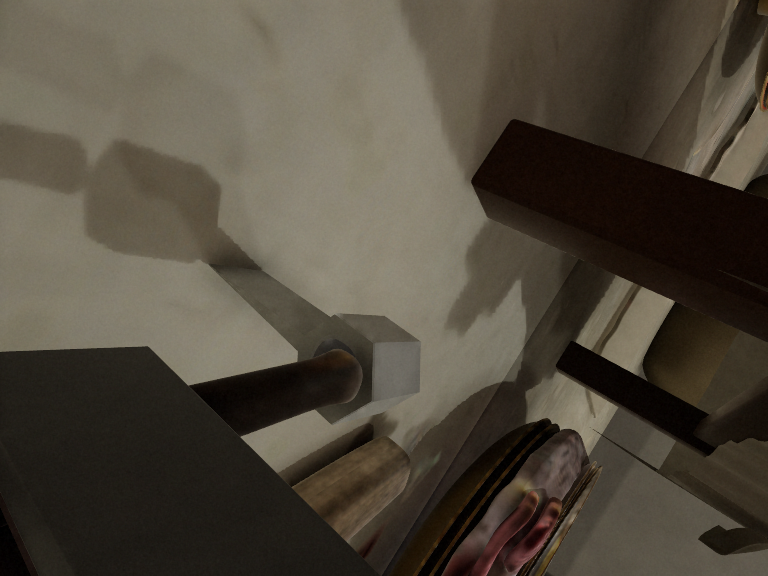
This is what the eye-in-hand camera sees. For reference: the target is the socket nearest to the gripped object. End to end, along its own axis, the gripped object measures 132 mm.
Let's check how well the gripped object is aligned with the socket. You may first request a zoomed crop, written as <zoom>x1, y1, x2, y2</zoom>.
<zoom>170, 300, 440, 570</zoom>
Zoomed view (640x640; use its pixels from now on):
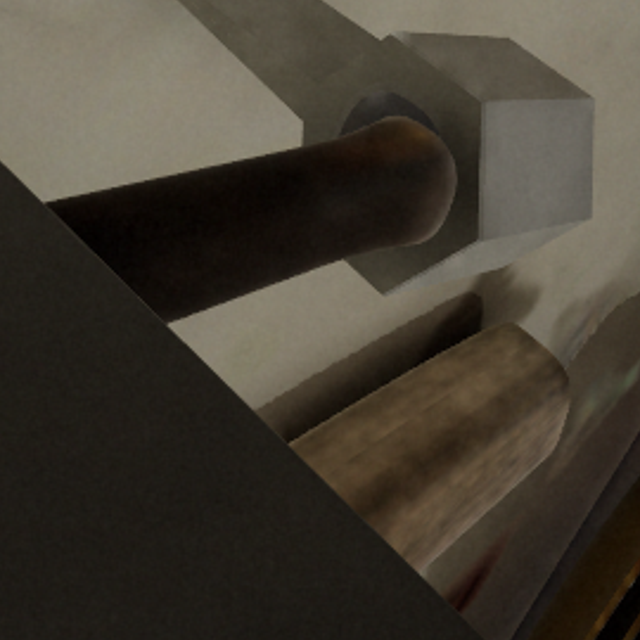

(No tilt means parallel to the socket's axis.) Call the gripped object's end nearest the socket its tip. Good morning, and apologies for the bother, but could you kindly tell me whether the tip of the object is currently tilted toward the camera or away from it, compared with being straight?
Away

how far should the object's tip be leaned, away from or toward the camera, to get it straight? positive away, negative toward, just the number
-2°

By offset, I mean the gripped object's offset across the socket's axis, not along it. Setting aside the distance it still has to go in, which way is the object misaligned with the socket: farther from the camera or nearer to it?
Nearer

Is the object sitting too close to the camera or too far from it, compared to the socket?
Too close

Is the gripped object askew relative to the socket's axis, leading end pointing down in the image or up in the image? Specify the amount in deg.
Up, 6°

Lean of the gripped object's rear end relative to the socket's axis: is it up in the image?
No

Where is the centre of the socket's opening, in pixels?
(386, 163)

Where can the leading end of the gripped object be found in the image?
(410, 177)

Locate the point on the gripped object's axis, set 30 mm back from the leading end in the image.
(177, 246)

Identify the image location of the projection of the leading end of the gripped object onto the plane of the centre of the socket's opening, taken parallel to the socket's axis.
(443, 173)

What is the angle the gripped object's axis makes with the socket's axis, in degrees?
6°
